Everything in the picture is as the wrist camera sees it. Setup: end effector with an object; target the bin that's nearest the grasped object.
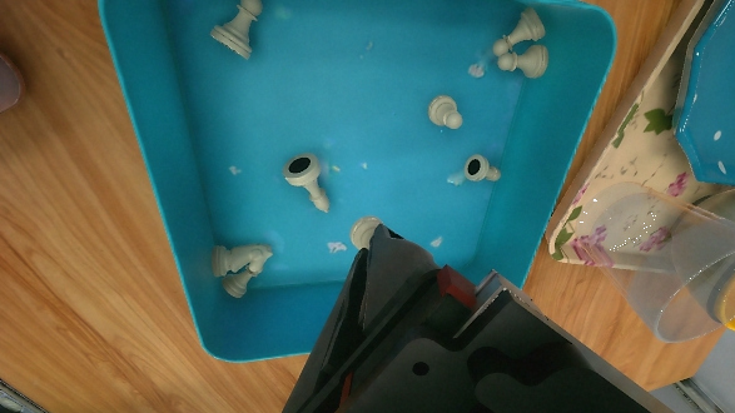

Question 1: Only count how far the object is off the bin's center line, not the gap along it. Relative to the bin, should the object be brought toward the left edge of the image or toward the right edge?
It should be brought toward the right edge.
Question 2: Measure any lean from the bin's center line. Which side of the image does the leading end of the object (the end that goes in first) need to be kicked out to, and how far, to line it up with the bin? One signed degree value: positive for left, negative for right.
-13°
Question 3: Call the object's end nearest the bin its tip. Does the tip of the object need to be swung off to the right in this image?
Yes.
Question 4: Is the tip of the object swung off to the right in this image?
No.
